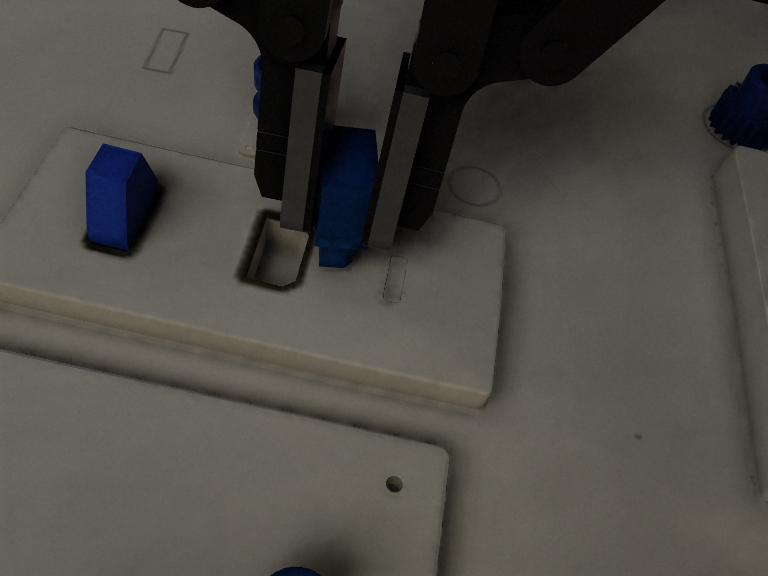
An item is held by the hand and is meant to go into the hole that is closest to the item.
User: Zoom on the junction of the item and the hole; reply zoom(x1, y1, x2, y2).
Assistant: zoom(220, 130, 460, 370)
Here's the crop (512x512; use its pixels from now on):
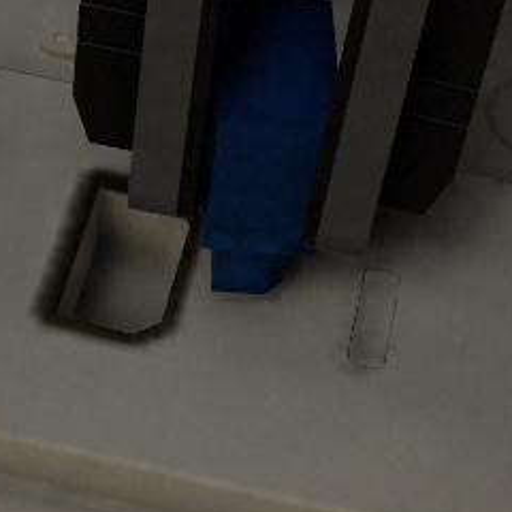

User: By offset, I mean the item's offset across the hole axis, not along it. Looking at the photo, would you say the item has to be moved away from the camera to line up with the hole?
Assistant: No

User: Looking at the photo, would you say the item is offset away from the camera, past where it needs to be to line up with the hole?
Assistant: Yes

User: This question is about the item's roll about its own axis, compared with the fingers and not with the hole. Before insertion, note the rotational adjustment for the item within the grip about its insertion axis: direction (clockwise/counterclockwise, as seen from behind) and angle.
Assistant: Clockwise, 11°

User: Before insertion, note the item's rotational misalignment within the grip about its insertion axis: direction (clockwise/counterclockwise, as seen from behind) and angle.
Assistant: Counterclockwise, 11°

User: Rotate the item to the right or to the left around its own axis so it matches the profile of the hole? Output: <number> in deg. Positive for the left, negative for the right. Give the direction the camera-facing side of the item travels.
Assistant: 12

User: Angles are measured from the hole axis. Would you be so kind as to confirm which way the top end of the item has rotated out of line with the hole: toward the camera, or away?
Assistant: Away

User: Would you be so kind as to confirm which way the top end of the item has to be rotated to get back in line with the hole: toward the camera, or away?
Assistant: Toward
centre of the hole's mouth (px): (126, 256)
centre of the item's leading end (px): (246, 239)
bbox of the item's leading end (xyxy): [210, 185, 282, 294]
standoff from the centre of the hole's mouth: 1.5 mm
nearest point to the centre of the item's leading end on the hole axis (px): (127, 247)
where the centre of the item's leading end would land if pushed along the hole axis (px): (244, 247)
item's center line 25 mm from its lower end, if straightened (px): (270, 80)
